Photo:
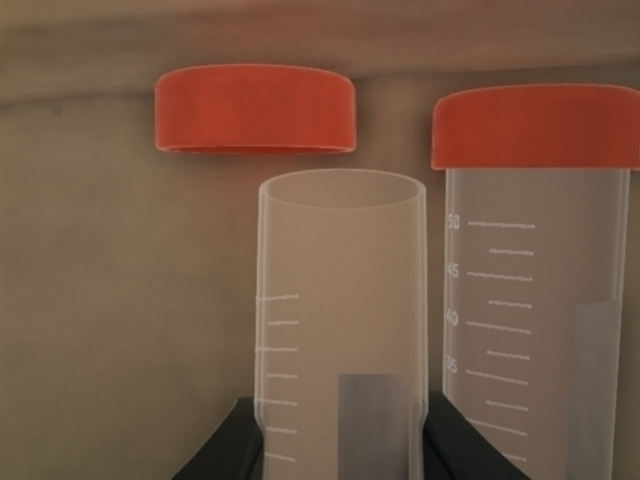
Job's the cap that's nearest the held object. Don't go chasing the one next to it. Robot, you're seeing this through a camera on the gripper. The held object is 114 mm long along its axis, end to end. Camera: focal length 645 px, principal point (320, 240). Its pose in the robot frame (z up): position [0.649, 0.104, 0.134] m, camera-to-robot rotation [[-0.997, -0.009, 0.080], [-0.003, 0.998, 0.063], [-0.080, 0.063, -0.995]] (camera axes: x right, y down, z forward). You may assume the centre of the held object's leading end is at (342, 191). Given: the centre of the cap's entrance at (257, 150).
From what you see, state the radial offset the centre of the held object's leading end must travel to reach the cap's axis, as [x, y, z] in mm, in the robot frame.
[15.0, 0.1, 2.5]
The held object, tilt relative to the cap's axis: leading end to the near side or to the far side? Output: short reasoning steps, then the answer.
If it were straight, the held object would be seen about 91° from end-on
It's seen about 76° from end-on
Its rear end leans 91 - 76 = 15° to the near side, so its leading end points to the far side
So: Far side
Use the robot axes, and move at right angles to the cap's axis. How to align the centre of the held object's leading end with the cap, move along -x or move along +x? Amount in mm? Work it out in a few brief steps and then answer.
Move right ≈ -15.2 mm, along [-0.99, 0.00, -0.11]
Move to the far side ≈ -0.8 mm, along [0.11, -0.03, -0.99]
x: -15.2 × -0.99 + -0.8 × 0.11 = 15.0 mm
So: +x, 15.0 mm
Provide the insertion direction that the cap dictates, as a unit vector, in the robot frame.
[0.00, -1.00, 0.03]
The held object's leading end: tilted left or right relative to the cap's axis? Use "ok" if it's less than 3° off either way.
ok
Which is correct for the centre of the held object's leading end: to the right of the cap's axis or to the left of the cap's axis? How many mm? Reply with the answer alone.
Right, 15.2 mm
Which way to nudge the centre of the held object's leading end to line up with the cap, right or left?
Left
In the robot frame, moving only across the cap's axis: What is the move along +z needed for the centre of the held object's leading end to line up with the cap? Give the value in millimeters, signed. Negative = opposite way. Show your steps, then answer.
Move right ≈ -15.2 mm, along [-0.99, 0.00, -0.11]
Move to the far side ≈ -0.8 mm, along [0.11, -0.03, -0.99]
z: -15.2 × -0.11 + -0.8 × -0.99 = 2.5 mm
So: 2.5
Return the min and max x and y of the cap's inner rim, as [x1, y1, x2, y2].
[165, 145, 347, 153]
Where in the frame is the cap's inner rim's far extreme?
(262, 153)
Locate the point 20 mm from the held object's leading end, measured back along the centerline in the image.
(341, 302)
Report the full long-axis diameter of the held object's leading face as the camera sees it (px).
165 px
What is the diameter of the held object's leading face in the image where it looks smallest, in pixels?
41 px
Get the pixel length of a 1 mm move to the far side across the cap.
0.4
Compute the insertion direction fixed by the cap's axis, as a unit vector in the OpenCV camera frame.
[0.00, -1.00, -0.10]
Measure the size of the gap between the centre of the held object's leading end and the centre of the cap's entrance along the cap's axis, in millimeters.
7.3 mm
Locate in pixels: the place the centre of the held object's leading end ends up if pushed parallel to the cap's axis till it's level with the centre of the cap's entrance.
(342, 150)
